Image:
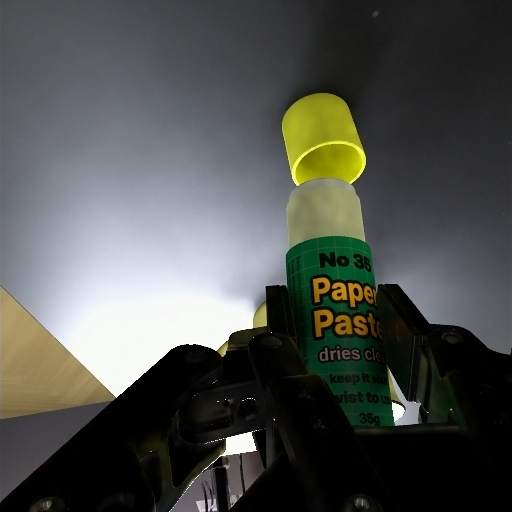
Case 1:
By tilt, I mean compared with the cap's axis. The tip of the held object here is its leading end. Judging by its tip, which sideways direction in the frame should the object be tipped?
Left

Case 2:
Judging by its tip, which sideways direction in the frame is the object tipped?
Right

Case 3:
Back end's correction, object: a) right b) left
a

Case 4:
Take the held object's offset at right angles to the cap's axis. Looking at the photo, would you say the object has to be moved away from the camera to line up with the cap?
Yes

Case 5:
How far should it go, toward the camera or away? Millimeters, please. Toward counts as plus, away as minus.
-9 mm

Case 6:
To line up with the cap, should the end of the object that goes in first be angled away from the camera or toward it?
away

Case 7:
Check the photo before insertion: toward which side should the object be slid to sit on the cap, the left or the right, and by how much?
The right, 5 mm

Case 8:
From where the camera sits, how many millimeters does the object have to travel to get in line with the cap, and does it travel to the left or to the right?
5 mm, to the right

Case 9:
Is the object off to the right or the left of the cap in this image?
The left
